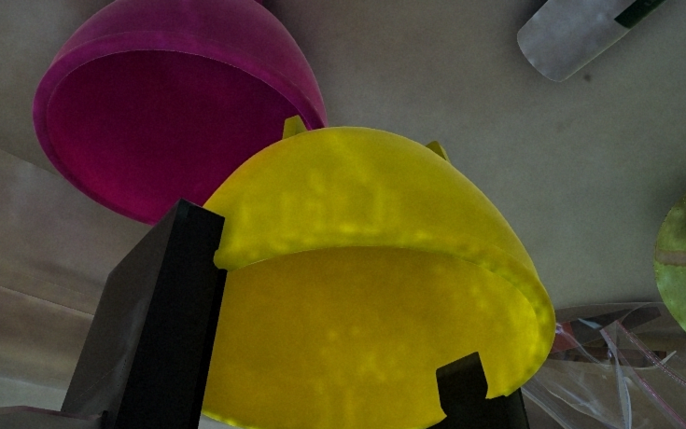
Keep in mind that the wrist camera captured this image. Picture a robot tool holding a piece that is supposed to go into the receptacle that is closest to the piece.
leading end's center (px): (340, 203)
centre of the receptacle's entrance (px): (188, 159)
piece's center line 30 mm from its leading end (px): (348, 340)
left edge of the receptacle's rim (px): (49, 144)
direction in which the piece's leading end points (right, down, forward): [-0.03, -0.73, 0.68]
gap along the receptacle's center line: 11.9 mm
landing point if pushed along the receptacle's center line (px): (340, 156)
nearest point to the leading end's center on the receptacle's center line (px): (179, 206)
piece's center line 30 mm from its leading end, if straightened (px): (343, 353)
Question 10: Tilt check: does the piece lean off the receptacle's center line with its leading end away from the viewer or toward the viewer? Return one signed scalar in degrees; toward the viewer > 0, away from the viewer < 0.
-9.4
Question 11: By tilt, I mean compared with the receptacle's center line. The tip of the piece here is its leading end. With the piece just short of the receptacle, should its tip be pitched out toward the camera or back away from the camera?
Out toward the camera
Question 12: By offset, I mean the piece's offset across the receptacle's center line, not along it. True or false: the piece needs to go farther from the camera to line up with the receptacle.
True
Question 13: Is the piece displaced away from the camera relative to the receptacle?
No
